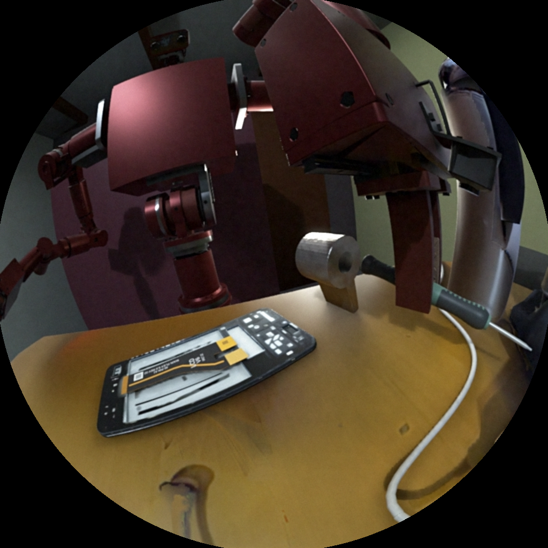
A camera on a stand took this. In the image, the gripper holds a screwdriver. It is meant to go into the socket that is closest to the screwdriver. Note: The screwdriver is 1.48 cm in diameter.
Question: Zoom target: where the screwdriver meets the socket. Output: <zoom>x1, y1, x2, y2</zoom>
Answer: <zoom>320, 210, 420, 310</zoom>
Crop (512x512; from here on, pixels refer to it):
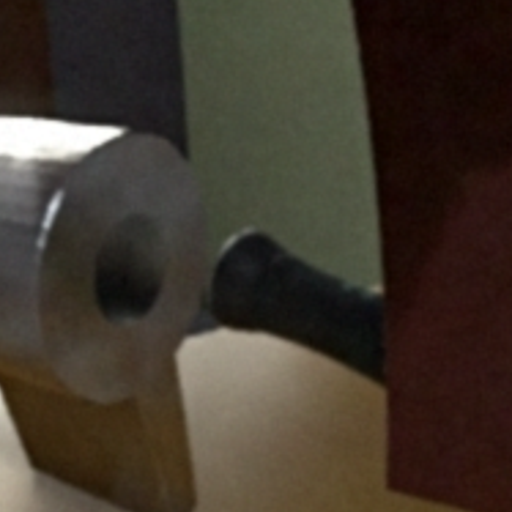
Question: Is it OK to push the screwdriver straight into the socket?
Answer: No. Swing the screwdriver's back end 8° up in the image and 3° towards the camera, pivoting on its leading end. Move the screwdriver 2.6 mm down in the image and 10.8 mm towards the camera. Then guide it straight in.
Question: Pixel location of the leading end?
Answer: (228, 273)
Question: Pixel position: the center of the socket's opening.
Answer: (131, 270)
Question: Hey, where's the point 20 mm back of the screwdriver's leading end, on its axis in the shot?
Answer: (344, 322)
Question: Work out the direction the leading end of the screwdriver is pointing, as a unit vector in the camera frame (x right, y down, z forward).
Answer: [-0.51, -0.36, 0.78]
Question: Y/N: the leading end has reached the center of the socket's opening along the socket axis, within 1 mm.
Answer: no
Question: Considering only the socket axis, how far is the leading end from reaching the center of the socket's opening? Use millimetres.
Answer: 9.4 mm
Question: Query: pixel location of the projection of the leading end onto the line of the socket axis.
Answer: (183, 282)
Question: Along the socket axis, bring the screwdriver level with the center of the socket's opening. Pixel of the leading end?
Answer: (177, 262)
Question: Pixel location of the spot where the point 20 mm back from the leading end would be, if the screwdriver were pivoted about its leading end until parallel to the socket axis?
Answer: (347, 300)
